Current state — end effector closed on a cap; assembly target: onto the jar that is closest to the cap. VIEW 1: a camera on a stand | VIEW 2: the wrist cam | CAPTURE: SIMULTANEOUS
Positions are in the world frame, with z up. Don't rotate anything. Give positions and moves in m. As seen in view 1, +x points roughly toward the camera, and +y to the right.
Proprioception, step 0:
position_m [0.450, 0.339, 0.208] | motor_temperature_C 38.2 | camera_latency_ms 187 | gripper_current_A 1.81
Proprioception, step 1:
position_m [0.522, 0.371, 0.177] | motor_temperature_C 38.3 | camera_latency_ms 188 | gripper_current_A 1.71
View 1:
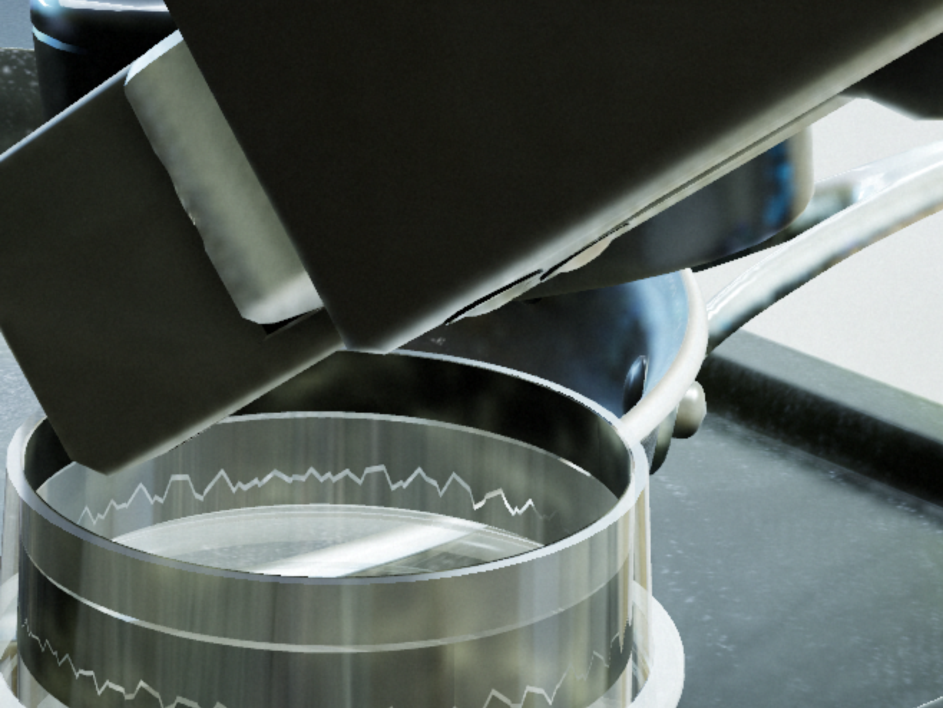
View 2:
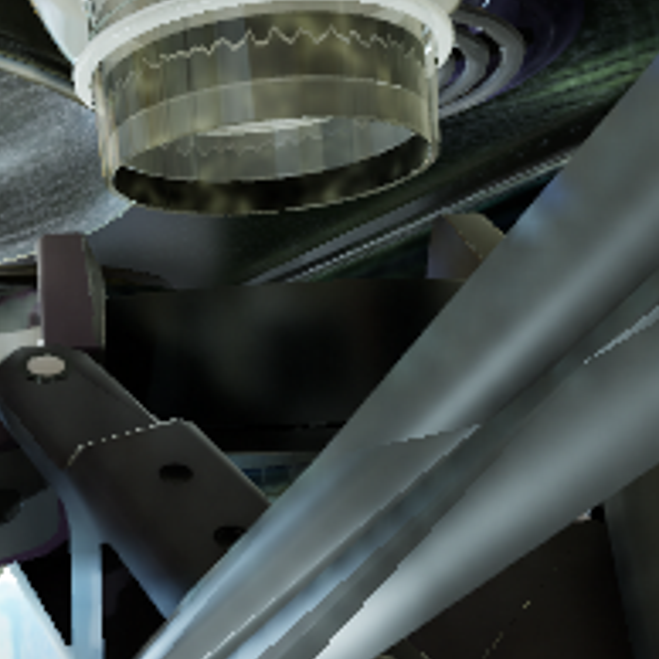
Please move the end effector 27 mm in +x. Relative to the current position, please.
[0.027, 0.000, 0.000]

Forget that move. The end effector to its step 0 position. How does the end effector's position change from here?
[-0.072, -0.032, 0.031]

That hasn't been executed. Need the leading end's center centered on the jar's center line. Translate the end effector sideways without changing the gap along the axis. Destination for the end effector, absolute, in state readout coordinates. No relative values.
[0.520, 0.363, 0.177]
